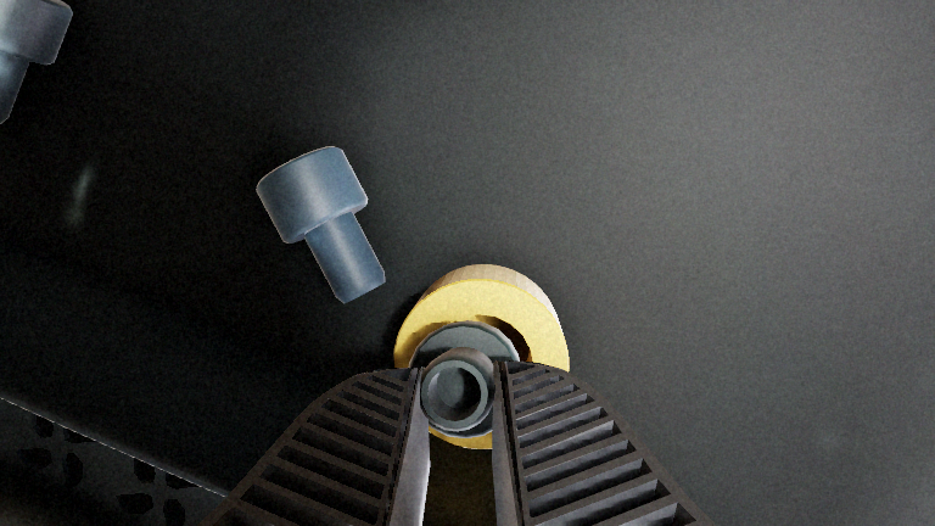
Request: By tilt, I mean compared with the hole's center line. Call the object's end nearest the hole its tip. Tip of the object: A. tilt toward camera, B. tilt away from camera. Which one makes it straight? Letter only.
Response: A

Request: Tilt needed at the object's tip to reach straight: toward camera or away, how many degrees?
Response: Toward, 11.0°

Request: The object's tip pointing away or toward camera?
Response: away

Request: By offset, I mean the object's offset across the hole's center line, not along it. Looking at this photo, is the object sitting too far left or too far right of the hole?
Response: It's sitting too far left.

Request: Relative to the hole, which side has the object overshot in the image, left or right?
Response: Left

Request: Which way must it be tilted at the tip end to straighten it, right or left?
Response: left
